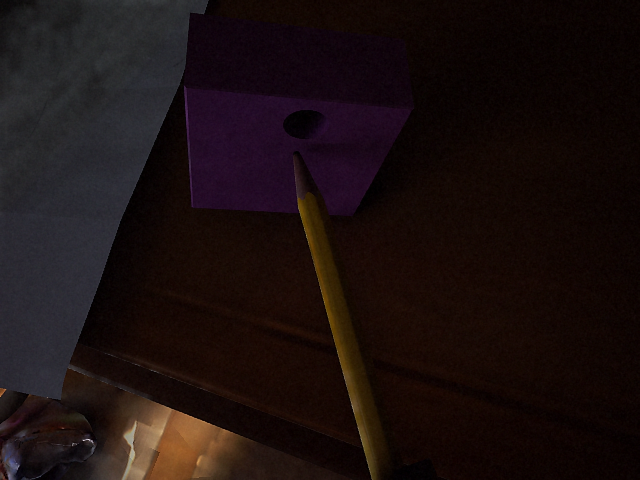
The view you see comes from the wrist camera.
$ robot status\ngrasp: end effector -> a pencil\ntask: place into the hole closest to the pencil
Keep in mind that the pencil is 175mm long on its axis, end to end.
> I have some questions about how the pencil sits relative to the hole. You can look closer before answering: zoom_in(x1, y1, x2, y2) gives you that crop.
zoom_in(180, 70, 380, 270)
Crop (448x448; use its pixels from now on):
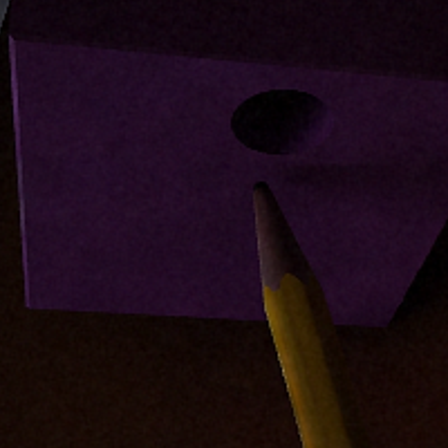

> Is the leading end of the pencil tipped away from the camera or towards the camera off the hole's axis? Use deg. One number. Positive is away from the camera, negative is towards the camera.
2.8

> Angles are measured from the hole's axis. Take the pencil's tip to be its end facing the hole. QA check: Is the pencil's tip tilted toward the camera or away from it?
The tip is tilted 2.8° away from the camera.

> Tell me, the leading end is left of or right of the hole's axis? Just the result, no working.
Left

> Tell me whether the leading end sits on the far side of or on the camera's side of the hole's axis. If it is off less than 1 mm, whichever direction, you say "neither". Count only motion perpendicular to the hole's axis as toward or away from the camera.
Far side

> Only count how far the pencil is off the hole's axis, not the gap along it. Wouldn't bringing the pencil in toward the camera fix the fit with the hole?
Yes

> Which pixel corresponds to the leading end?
(259, 183)

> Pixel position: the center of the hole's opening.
(282, 123)

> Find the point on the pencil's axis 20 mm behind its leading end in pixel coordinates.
(297, 320)

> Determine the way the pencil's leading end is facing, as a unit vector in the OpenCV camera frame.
[-0.24, -0.87, 0.43]

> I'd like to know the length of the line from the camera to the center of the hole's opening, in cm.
13.7 cm

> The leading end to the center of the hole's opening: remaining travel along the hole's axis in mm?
2 mm

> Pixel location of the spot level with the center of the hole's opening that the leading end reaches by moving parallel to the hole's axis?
(259, 170)

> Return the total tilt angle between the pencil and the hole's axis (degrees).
12.0
